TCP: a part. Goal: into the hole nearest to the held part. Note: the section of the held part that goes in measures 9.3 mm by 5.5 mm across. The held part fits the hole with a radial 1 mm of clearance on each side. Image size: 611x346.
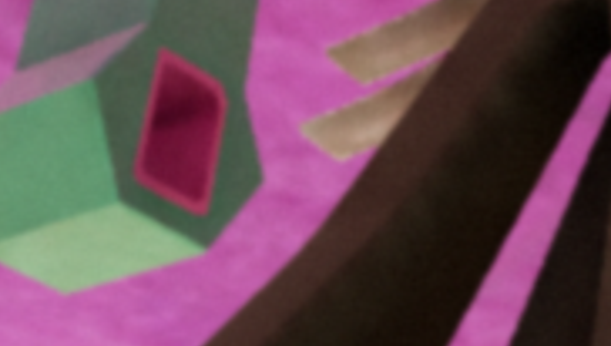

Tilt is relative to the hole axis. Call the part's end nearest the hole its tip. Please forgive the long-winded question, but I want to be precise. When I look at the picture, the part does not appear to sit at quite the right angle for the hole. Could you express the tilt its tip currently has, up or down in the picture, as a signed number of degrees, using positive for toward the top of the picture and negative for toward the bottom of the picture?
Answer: -6°
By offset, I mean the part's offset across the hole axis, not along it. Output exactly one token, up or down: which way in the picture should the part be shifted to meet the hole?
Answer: up
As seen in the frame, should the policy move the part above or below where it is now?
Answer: Above
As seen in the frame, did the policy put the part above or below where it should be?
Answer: Below
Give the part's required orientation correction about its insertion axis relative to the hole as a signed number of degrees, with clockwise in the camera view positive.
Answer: -11°
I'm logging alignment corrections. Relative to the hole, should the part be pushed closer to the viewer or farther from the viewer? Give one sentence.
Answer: It should be pushed farther from the viewer.
